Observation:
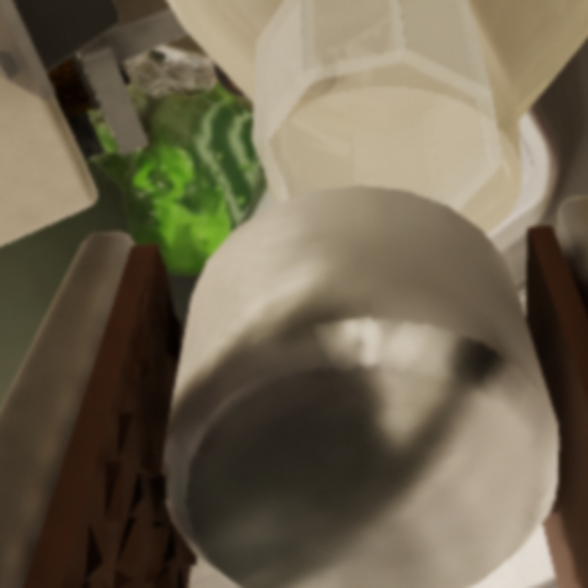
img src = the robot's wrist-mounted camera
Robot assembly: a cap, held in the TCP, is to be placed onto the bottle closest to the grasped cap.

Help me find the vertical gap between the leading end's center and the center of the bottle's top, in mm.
15.2
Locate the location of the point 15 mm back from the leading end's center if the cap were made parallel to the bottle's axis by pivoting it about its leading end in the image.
[364, 479]
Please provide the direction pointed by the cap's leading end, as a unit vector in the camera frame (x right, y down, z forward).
[-0.07, -0.48, 0.87]
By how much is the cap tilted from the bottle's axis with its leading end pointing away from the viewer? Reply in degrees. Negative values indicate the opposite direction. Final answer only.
14
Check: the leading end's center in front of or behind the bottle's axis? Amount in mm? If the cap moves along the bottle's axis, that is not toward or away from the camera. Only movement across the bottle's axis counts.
7.5 mm behind
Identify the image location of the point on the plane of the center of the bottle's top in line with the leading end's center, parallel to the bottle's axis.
[349, 209]
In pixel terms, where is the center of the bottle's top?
[379, 153]
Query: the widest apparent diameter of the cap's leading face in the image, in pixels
332
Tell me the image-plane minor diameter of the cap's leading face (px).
264
